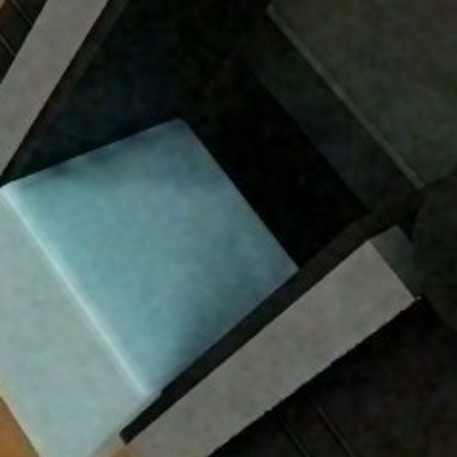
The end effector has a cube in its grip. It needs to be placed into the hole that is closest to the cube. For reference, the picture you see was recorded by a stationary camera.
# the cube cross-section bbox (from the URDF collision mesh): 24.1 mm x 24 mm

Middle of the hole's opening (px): (267, 215)
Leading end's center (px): (201, 258)
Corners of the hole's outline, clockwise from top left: (239, 55), (406, 254), (290, 353), (160, 185)
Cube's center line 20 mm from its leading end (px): (62, 330)
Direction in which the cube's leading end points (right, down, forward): [0.74, -0.34, 0.58]
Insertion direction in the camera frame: [0.76, -0.43, 0.49]
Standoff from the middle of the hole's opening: 7.4 mm
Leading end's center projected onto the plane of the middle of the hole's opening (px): (247, 230)
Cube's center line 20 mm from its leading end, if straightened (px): (58, 344)

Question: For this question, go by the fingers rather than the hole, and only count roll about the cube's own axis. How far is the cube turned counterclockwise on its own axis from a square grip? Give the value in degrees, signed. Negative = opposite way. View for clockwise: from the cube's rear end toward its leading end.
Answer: 0

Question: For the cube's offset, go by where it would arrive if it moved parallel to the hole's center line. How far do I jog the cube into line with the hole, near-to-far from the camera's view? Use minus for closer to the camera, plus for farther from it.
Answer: -4.6 mm

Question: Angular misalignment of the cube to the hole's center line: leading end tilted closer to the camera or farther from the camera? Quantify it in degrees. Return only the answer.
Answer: Farther, 7°

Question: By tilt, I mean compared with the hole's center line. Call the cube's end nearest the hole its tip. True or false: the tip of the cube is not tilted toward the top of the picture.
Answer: True

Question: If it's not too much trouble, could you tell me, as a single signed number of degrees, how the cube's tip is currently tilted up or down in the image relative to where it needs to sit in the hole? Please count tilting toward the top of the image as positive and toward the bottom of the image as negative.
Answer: -3°

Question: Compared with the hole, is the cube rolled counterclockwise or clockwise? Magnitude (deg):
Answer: 0°
